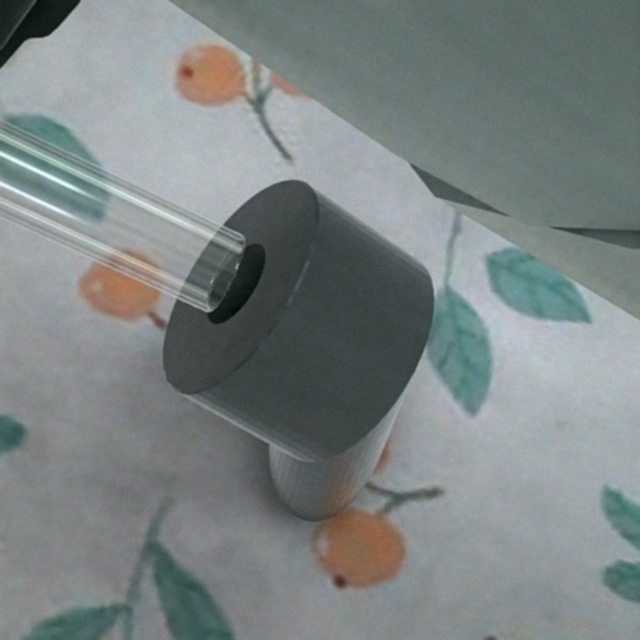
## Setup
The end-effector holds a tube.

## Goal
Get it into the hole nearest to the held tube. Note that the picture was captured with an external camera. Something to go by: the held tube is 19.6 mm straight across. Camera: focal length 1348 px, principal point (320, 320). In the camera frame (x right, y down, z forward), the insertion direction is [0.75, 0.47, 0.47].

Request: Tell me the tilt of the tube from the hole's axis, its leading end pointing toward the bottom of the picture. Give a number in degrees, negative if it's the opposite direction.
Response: -7

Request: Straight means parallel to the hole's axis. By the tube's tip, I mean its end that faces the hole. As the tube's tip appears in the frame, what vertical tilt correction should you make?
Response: Tip tilted down

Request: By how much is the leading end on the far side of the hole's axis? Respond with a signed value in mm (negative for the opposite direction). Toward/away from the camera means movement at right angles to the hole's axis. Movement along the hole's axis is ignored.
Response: -2.0

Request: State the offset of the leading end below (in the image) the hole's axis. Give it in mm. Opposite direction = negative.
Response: -0.6

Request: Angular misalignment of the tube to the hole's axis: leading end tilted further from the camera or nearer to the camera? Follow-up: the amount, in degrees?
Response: 11° nearer

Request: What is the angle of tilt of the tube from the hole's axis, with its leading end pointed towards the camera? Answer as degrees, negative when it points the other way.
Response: +11

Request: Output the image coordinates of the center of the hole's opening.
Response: (235, 283)

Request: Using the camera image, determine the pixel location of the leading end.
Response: (225, 274)

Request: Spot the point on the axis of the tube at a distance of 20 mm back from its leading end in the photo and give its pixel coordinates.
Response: (148, 237)

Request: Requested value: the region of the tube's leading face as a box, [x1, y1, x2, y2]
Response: [206, 235, 245, 312]

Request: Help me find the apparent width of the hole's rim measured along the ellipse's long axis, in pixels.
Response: 92

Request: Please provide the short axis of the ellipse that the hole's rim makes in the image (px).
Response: 37

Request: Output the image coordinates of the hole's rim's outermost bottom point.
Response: (211, 322)

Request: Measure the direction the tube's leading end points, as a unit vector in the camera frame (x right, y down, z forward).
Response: [0.87, 0.40, 0.29]

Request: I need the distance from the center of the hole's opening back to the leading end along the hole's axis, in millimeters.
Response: 4.3

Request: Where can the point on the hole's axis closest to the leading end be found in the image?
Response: (221, 274)

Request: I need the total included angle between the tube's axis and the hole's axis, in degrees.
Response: 13
